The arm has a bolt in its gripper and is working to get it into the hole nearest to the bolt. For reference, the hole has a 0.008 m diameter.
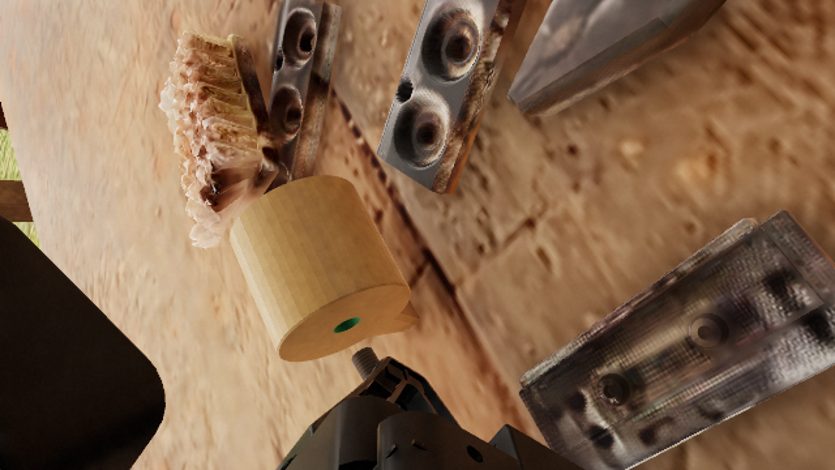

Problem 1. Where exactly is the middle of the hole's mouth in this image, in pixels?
(347, 325)
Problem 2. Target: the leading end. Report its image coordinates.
(360, 352)
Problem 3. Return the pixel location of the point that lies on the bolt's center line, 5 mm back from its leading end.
(369, 367)
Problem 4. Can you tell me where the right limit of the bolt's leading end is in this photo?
(370, 346)
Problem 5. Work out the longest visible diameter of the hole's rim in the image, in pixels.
28
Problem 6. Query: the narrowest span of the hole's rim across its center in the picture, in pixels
9
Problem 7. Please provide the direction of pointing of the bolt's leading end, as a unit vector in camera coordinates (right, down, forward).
[-0.53, -0.76, 0.38]
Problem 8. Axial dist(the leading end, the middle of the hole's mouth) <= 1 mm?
No
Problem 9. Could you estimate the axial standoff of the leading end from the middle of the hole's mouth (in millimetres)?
8
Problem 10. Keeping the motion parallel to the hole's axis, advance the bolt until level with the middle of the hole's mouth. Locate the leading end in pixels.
(348, 328)
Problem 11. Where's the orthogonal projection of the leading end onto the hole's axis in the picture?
(358, 349)
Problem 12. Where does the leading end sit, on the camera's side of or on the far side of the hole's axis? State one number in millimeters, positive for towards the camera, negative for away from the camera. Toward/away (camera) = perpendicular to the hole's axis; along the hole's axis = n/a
-3
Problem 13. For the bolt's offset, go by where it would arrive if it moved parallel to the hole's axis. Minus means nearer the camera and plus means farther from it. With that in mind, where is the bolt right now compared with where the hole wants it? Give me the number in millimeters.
+3 mm
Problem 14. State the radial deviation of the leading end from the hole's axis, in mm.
3
